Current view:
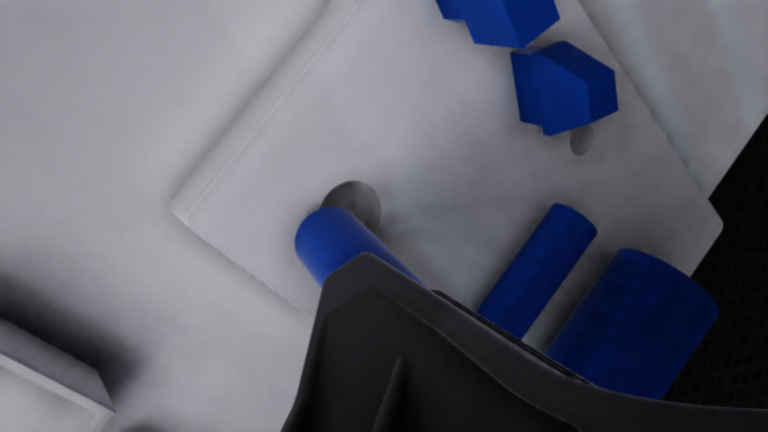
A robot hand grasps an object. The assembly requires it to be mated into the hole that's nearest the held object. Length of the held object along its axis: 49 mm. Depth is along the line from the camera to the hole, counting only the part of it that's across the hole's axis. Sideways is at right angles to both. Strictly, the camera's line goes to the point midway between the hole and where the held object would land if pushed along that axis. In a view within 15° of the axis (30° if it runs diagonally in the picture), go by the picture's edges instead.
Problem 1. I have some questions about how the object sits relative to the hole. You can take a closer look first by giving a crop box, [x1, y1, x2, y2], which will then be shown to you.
[190, 130, 430, 370]
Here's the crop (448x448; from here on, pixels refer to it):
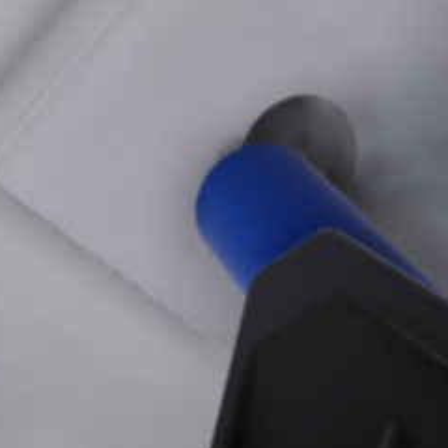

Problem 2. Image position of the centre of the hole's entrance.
(300, 161)

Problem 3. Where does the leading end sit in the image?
(256, 202)

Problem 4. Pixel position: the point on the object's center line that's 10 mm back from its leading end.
(285, 235)

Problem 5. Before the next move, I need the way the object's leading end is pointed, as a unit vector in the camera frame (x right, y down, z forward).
[-0.39, -0.35, 0.85]

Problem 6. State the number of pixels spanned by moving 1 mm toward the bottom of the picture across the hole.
8.0

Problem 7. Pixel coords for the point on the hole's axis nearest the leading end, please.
(314, 168)

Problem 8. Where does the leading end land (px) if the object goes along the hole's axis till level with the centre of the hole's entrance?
(243, 194)

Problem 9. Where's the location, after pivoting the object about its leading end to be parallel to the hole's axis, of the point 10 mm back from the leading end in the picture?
(295, 227)

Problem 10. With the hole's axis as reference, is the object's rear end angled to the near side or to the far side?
near side

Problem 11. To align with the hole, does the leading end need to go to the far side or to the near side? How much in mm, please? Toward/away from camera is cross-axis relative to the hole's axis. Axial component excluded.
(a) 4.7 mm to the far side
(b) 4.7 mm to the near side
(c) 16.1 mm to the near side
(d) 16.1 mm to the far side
a

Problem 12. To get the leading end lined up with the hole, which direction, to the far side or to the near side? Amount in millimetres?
far side, 4.7 mm

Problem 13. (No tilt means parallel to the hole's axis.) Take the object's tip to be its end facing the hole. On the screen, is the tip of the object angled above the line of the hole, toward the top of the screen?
Yes

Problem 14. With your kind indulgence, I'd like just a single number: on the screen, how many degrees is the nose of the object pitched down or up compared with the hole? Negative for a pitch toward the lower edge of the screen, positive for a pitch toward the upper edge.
+8°

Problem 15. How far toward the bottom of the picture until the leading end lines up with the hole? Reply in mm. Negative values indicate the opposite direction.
-7.1

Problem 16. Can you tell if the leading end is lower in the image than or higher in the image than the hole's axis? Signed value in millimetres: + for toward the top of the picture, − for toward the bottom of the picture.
-7.1
